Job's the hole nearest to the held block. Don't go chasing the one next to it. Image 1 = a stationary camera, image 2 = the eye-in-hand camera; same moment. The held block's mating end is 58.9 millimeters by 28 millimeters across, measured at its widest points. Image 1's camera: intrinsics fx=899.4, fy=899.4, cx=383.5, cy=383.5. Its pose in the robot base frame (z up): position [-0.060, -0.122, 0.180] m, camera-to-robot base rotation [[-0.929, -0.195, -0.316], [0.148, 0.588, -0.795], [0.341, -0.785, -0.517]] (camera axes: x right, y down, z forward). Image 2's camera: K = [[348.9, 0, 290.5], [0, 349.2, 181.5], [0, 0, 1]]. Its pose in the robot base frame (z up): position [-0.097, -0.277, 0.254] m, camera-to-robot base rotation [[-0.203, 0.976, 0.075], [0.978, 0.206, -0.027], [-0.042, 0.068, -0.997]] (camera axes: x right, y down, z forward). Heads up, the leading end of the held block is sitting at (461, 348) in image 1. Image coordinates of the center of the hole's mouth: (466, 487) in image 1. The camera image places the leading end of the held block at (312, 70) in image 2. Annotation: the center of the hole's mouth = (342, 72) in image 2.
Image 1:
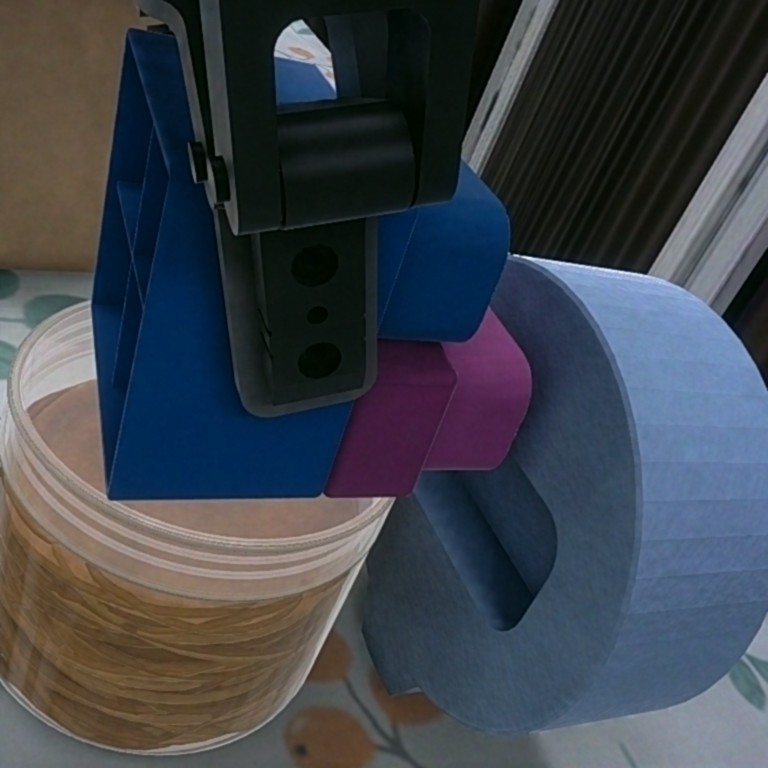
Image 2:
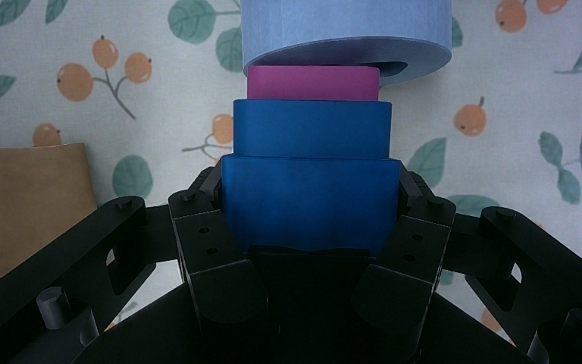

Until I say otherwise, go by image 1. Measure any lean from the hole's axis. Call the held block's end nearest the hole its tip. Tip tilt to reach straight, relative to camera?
5° away from the camera.
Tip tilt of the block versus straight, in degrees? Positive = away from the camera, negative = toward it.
-5°
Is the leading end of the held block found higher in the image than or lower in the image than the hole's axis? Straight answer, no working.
higher
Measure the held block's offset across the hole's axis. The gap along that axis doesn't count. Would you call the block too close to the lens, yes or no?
Yes
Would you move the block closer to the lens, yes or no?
No
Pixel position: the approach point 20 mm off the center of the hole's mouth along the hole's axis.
(389, 488)
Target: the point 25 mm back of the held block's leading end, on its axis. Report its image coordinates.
(356, 341)
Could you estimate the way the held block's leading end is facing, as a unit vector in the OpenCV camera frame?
[0.91, 0.05, 0.42]
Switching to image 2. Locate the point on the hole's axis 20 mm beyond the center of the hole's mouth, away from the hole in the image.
(343, 110)
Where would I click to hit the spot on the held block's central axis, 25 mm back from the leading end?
(310, 125)
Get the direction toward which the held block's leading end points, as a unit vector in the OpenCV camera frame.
[0.03, -0.99, -0.12]
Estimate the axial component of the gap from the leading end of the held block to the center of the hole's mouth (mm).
5.0 mm
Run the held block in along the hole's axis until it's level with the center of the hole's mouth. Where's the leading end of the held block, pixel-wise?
(312, 59)
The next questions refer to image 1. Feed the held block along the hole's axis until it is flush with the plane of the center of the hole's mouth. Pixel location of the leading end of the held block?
(479, 350)
